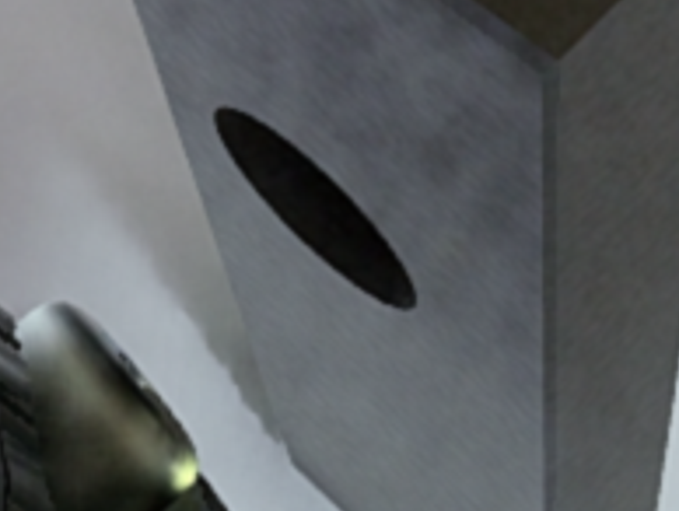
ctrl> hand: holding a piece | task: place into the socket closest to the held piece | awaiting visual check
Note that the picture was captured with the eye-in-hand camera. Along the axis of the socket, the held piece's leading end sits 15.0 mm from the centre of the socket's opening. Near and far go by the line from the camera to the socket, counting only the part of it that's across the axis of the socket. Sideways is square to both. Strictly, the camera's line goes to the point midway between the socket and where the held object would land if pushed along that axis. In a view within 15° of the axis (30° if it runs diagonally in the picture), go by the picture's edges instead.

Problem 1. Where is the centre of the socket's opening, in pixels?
(312, 208)
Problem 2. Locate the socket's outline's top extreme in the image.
(215, 110)
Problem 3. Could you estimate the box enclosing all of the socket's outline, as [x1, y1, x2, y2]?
[214, 106, 415, 309]
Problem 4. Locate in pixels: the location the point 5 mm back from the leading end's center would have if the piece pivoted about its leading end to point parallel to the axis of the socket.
(81, 430)
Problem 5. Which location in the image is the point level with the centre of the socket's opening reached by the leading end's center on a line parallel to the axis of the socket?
(302, 214)
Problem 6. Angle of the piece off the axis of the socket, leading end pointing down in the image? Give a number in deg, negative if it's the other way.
4
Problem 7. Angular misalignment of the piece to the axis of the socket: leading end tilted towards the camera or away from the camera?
Towards
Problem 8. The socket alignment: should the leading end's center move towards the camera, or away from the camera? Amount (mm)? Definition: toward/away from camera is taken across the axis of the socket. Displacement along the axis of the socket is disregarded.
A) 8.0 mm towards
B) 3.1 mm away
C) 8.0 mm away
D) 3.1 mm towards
D
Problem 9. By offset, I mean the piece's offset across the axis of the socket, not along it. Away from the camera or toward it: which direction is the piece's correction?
Toward the camera.
